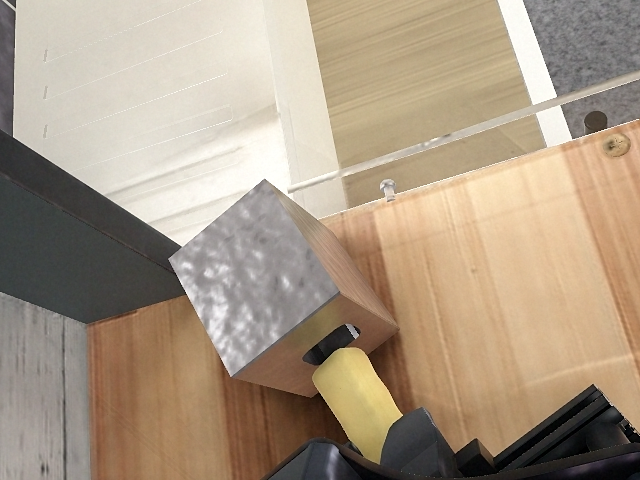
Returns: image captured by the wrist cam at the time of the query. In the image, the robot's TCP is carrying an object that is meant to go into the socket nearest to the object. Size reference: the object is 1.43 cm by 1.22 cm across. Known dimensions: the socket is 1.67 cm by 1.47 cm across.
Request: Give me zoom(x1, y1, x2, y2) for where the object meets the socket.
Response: zoom(240, 290, 430, 480)
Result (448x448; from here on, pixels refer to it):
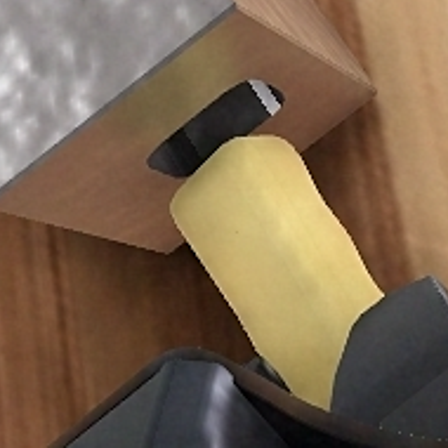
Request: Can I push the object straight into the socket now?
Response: No. Roll the object 20° clockwise, as seen from its tail end. Shift the object 1.7 mm right. Then push it straight in.
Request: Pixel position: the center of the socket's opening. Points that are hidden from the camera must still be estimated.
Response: x=216, y=129
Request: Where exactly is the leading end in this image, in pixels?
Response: x=220, y=163
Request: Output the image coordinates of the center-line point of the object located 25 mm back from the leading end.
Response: x=340, y=350
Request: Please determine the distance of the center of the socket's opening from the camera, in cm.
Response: 19.7 cm
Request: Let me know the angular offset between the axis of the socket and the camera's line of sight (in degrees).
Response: 69°
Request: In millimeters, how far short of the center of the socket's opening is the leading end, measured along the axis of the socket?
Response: 3.8 mm
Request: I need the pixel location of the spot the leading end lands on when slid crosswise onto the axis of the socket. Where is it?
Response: x=232, y=156
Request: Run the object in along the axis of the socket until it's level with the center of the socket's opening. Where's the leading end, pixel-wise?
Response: x=203, y=137
